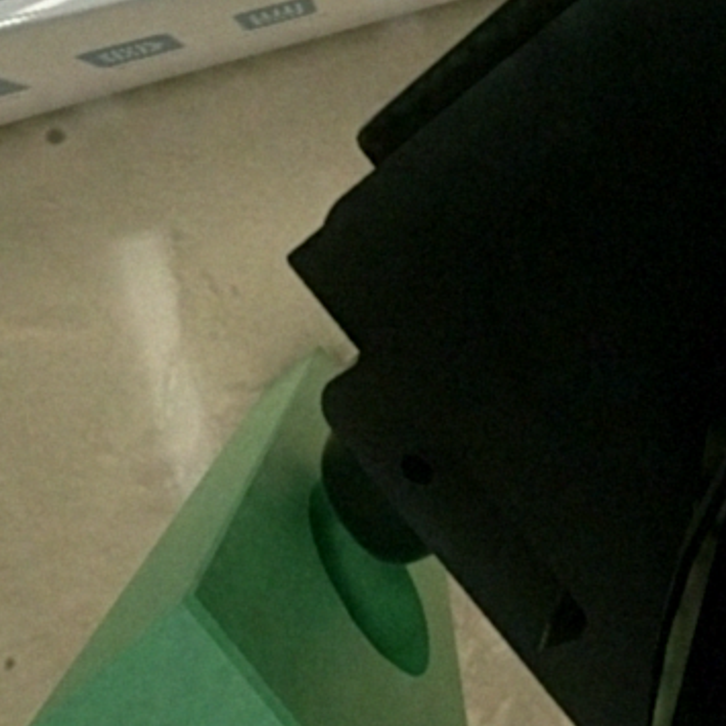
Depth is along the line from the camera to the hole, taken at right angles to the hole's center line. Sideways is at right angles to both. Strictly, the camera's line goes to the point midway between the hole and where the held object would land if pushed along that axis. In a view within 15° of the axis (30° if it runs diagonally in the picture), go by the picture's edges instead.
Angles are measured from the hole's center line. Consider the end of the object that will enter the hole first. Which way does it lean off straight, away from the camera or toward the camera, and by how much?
Away from the camera, 5°
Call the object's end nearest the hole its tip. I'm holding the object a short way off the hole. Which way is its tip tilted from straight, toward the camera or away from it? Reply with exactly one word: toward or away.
away
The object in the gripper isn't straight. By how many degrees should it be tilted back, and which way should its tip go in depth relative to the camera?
5°, tip toward the camera
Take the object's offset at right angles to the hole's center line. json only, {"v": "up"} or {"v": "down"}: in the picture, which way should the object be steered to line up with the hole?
{"v": "down"}
